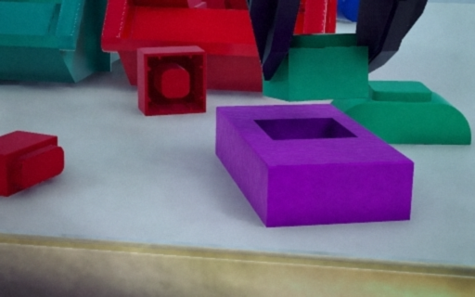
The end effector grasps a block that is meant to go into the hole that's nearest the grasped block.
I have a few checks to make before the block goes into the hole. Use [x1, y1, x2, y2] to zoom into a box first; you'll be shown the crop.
[200, 0, 420, 220]
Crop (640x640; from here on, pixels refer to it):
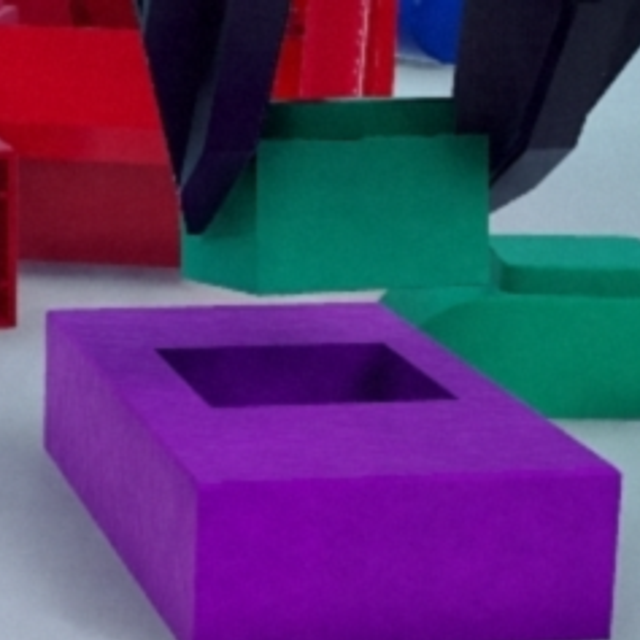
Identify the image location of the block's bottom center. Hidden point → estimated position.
(330, 281)
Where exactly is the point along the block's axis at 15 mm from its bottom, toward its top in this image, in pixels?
(329, 165)
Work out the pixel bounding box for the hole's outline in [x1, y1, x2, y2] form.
[153, 342, 460, 407]
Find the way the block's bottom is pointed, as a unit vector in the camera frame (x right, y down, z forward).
[0.03, 0.99, 0.14]
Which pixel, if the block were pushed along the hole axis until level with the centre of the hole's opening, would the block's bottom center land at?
(327, 363)
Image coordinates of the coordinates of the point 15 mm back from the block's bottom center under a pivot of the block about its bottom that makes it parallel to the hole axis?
(335, 166)
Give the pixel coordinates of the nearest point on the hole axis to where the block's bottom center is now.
(304, 290)
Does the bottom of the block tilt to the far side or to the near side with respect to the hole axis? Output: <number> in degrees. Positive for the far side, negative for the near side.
-7
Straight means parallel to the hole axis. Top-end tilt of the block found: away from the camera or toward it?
The top end is tilted 7° away from the camera.
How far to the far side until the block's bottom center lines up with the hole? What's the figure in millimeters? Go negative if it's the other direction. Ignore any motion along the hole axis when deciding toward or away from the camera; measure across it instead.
-6.2
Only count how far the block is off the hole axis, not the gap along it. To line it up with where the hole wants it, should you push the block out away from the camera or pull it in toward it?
Pull in
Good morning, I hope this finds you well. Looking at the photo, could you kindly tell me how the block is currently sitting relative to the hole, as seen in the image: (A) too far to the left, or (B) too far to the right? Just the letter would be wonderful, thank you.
B
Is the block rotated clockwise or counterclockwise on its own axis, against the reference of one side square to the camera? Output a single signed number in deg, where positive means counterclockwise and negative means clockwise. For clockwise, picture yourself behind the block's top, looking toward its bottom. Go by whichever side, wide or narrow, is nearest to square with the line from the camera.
21
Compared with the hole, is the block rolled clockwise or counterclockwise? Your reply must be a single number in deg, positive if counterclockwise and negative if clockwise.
4
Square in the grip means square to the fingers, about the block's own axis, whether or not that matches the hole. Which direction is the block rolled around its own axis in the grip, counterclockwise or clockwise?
Counterclockwise
